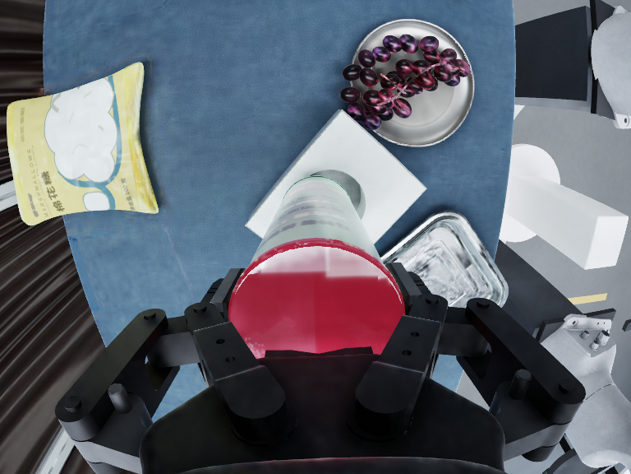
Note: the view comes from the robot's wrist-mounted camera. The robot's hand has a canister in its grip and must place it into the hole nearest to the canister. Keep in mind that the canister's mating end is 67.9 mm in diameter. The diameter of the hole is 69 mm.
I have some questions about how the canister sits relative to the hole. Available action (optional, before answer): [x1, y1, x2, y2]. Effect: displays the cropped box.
[180, 100, 520, 440]
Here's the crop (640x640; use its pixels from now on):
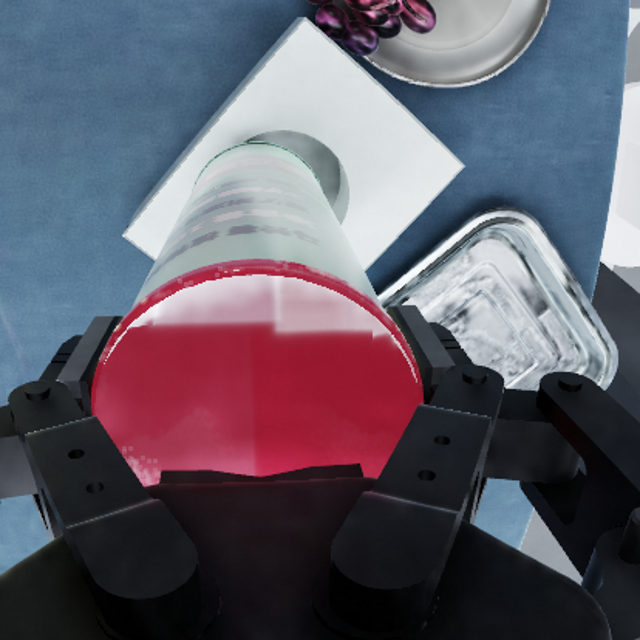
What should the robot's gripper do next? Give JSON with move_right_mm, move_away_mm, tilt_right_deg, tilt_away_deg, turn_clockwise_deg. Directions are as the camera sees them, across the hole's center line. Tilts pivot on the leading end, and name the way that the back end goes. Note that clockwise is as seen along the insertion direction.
{"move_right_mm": 13.2, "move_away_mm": -3.6, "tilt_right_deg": 0, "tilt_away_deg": 5, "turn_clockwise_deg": 0}
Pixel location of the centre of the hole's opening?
(282, 197)
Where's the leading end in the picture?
(257, 208)
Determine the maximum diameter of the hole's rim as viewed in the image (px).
135
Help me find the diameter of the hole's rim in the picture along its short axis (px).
129
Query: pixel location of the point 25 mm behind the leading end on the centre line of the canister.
(257, 220)
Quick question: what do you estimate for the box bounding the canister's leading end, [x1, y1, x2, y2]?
[190, 141, 324, 272]
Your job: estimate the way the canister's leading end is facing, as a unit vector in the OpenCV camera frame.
[0.00, -0.30, 0.96]
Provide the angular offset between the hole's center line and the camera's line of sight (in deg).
17
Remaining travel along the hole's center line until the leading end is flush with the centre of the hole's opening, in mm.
Can't tell exactly from this far: about 0 to 17 mm. A closer look would settle it.
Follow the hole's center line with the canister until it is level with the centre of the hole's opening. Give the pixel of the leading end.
(257, 206)
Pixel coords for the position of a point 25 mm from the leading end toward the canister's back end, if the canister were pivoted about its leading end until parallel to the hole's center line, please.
(257, 224)
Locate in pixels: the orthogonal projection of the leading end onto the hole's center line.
(282, 199)
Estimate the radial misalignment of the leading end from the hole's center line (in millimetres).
13.6
